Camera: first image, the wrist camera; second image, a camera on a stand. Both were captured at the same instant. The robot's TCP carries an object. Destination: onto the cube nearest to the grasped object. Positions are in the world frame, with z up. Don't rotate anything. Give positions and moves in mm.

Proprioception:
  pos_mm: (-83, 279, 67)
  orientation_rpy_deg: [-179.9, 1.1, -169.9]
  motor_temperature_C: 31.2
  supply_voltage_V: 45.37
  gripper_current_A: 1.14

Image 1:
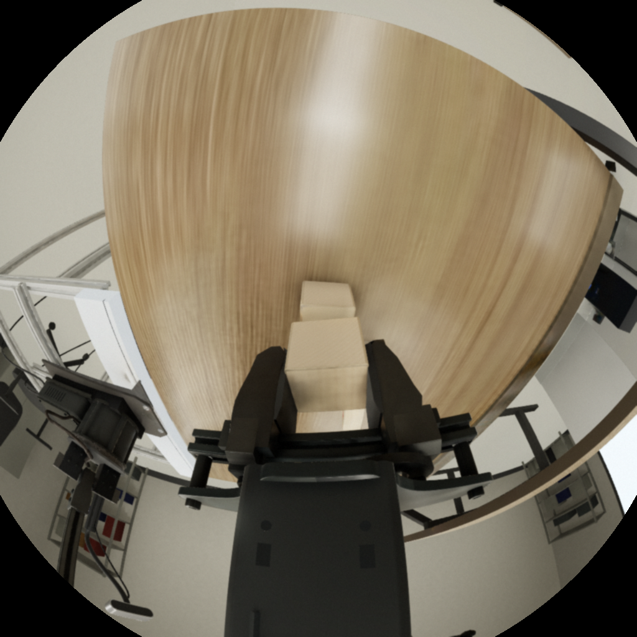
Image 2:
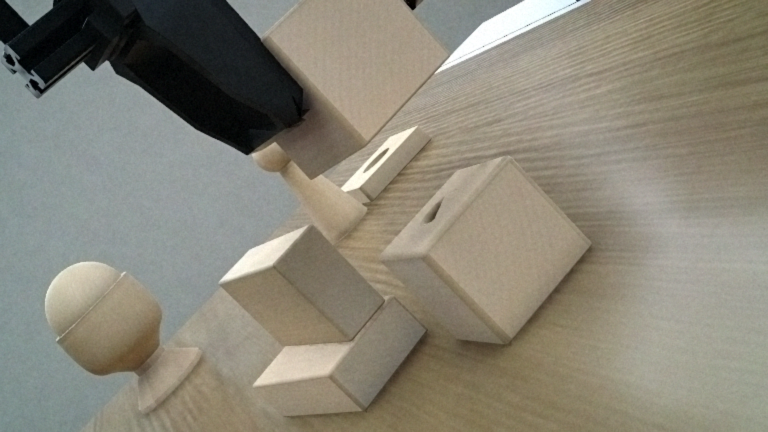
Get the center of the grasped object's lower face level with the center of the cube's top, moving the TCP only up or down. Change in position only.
(0, 0, -25)
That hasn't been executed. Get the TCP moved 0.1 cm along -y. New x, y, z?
(-83, 278, 67)
